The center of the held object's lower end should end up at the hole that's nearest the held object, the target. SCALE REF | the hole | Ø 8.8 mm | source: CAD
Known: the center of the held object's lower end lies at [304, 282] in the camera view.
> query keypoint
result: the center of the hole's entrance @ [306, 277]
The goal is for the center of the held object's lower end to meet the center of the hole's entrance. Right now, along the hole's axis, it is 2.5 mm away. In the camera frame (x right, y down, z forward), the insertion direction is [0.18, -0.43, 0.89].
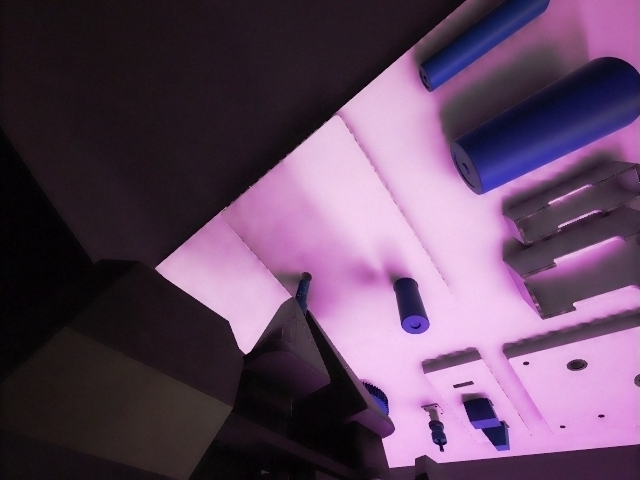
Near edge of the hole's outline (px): [307, 272]
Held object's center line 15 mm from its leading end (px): [300, 298]
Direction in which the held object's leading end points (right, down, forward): [0.15, -0.62, 0.77]
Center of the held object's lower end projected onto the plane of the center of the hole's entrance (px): [305, 280]
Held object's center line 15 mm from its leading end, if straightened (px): [299, 295]
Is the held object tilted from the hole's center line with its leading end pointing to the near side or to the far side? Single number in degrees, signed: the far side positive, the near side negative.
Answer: -12
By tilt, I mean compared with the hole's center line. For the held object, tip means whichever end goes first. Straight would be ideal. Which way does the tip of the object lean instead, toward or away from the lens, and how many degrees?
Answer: Toward the lens, 12°
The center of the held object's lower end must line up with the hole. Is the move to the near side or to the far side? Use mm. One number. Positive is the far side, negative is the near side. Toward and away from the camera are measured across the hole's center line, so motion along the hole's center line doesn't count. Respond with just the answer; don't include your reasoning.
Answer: -3.4
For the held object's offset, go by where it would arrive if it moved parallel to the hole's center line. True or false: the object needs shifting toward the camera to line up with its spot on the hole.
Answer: True
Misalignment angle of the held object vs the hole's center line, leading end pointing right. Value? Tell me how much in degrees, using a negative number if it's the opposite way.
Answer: -5
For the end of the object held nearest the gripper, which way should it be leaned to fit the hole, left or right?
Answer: left
